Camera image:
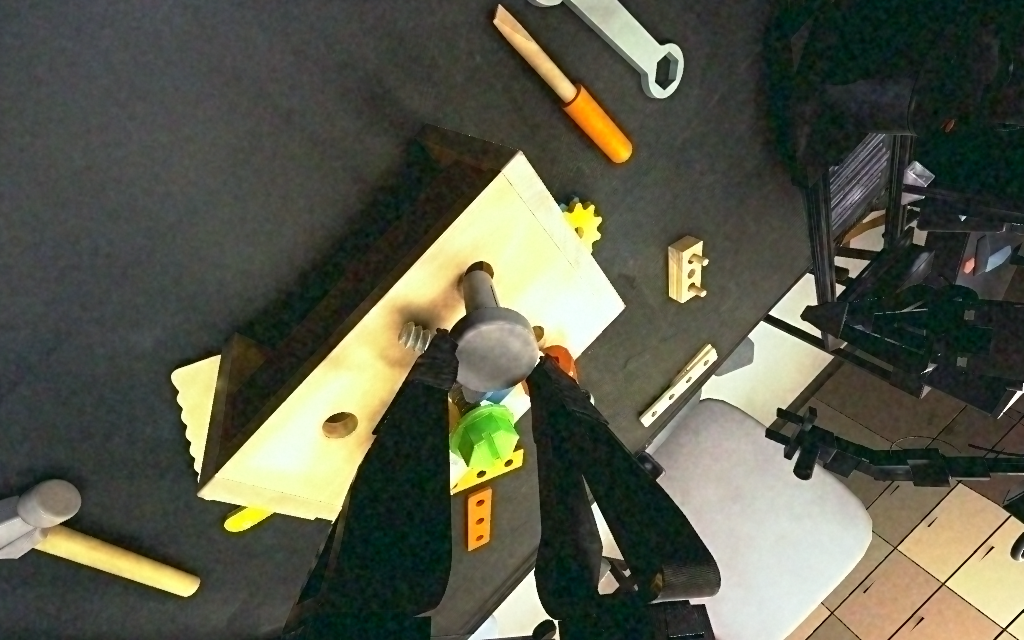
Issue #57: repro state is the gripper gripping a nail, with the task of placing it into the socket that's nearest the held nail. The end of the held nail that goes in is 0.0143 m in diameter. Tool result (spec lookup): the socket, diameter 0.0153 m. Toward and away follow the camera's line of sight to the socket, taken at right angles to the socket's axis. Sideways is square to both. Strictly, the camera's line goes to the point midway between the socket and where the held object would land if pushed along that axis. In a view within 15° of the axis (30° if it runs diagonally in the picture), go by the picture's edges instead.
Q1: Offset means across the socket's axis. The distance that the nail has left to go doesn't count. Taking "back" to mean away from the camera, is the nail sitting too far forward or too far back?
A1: too far forward
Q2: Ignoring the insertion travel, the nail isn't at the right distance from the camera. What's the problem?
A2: It's too close to the camera.
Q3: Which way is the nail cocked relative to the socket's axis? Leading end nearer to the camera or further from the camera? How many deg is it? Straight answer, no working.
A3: Further, 9 degrees
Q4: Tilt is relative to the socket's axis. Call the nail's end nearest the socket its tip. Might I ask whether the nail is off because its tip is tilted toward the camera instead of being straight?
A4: No
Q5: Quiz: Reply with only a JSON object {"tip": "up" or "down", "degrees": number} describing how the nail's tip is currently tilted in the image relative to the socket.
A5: {"tip": "up", "degrees": 16}
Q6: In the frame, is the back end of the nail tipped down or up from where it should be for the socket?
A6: down
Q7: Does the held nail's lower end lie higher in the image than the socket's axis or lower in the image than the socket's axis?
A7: Lower
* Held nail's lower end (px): (477, 283)
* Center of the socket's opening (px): (479, 276)
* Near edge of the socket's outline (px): (468, 266)
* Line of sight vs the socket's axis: 34 degrees
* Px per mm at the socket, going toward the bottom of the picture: 2.1
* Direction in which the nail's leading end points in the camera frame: [-0.18, -0.56, 0.81]
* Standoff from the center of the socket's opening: 6 mm
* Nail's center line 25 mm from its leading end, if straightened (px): (502, 307)
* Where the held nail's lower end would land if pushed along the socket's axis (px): (472, 278)
